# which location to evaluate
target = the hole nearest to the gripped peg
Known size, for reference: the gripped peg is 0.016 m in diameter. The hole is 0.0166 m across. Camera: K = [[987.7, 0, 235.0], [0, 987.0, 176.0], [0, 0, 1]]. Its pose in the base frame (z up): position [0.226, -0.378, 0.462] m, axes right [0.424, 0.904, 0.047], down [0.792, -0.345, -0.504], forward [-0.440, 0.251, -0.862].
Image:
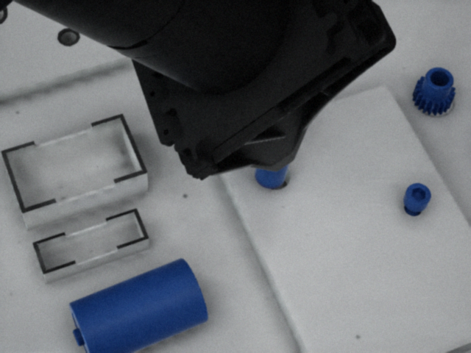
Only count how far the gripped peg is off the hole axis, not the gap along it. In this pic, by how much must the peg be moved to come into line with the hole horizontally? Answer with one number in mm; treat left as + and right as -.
-2 mm
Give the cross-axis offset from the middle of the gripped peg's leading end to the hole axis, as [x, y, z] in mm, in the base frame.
[-0.7, 3.3, 0.0]
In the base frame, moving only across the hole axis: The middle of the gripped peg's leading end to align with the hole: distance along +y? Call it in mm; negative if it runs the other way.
3
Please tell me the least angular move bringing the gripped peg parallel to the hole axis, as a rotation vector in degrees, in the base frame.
[3, 0, 0]
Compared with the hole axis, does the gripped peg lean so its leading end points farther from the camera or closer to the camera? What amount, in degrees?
2° closer
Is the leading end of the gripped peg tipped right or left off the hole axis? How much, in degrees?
3° left
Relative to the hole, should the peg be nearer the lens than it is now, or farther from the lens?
Farther
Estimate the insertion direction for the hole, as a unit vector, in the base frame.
[0.00, 0.00, -1.00]
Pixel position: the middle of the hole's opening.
(274, 175)
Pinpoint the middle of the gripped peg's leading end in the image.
(269, 175)
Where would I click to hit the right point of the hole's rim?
(290, 177)
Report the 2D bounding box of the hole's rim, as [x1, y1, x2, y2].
[258, 161, 290, 189]
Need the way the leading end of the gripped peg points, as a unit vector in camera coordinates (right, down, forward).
[-0.10, 0.52, 0.85]
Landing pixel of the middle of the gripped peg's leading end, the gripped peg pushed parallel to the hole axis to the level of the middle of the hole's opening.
(269, 178)
